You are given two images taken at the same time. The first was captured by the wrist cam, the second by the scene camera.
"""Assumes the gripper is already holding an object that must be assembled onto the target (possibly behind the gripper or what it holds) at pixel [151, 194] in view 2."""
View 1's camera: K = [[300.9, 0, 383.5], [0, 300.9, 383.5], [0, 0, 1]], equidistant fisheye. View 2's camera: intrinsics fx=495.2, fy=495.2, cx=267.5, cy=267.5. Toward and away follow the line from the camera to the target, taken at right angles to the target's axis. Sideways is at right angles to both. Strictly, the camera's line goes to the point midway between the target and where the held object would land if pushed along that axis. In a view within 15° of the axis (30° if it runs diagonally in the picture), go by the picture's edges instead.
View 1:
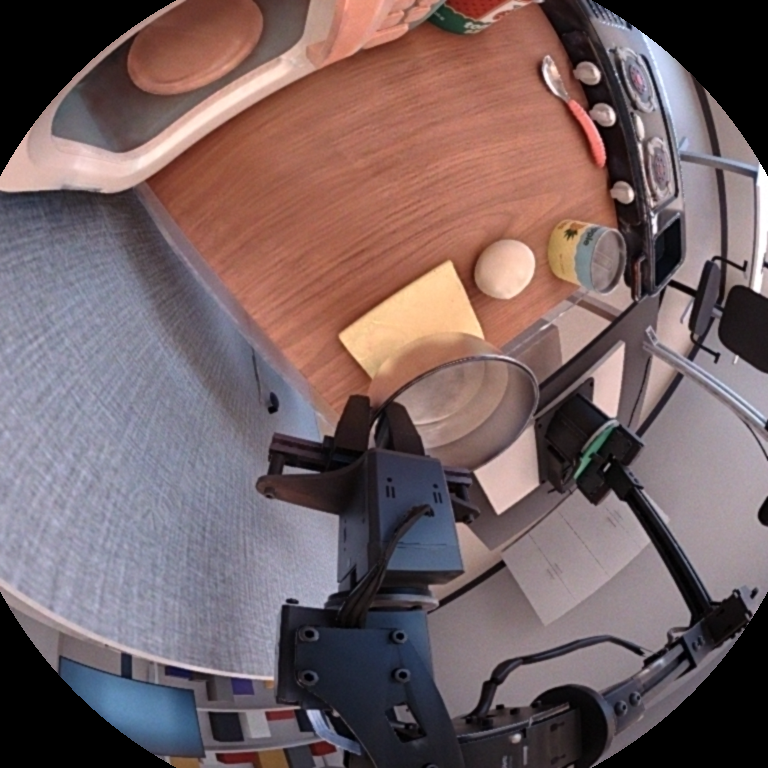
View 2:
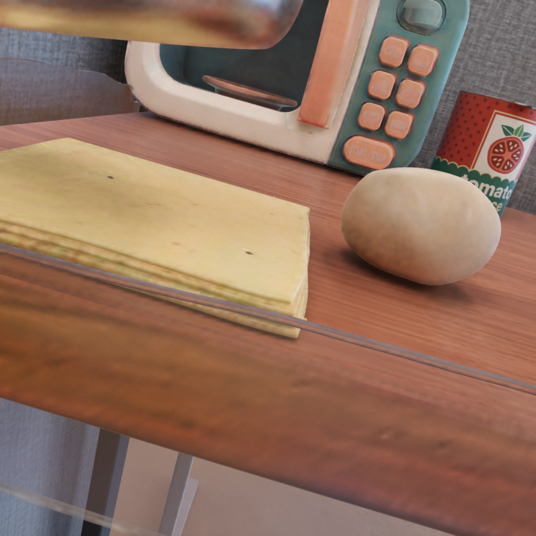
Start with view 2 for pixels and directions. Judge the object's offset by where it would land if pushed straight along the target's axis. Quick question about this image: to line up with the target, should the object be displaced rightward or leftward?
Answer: It should be displaced rightward.
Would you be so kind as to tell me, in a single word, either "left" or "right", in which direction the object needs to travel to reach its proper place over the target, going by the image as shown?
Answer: right
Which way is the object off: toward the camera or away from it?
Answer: Away from the camera, 3.5 mm.
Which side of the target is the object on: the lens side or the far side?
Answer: the far side
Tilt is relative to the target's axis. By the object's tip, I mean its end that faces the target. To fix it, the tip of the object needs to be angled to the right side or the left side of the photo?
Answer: It needs to be angled to the left side.
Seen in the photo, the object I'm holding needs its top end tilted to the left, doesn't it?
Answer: No
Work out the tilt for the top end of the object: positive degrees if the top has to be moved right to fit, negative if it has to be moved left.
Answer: +10°
